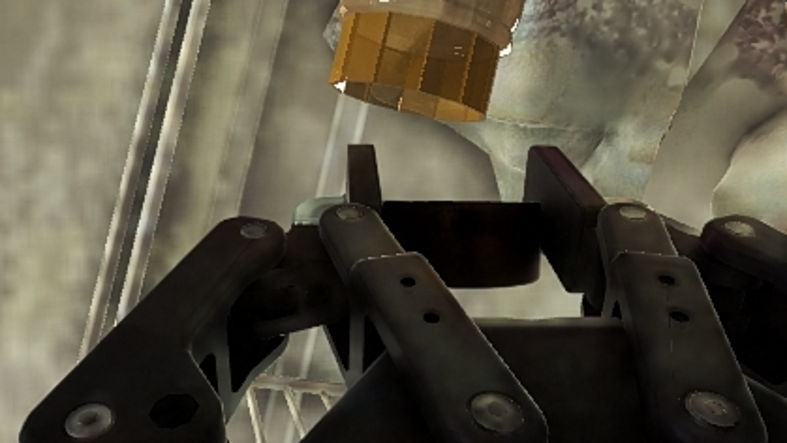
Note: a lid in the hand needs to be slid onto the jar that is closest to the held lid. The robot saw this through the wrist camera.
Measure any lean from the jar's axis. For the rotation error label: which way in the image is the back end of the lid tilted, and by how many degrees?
Right, 12°
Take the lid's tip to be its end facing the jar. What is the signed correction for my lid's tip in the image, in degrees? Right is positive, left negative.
12°
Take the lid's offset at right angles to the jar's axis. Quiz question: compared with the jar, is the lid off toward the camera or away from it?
Away from it
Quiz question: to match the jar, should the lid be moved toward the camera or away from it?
Toward it
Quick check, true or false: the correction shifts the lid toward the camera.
True
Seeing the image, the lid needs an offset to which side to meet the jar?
The left
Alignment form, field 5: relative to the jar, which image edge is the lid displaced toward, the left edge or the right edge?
Right edge
